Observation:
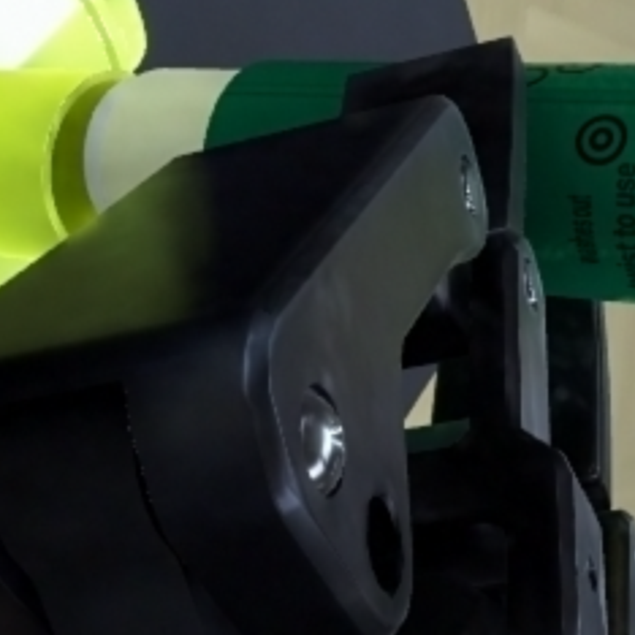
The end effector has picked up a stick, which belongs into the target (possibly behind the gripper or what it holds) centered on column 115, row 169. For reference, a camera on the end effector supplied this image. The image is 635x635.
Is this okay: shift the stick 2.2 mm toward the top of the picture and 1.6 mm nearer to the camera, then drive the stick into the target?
Not yet. That move goes the wrong way. Shift the stick 2.2 mm toward the bottom of the picture and 1.6 mm nearer to the camera. Then guide it straight in.
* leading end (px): (137, 156)
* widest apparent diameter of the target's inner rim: 179 px
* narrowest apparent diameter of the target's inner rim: 124 px
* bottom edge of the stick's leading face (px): (132, 236)
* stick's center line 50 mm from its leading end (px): (414, 171)
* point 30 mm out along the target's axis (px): (271, 178)
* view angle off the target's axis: 47 degrees

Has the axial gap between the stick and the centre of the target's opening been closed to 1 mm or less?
no
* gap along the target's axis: 2.9 mm
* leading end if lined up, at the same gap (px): (129, 170)
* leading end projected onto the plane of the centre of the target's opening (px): (123, 155)
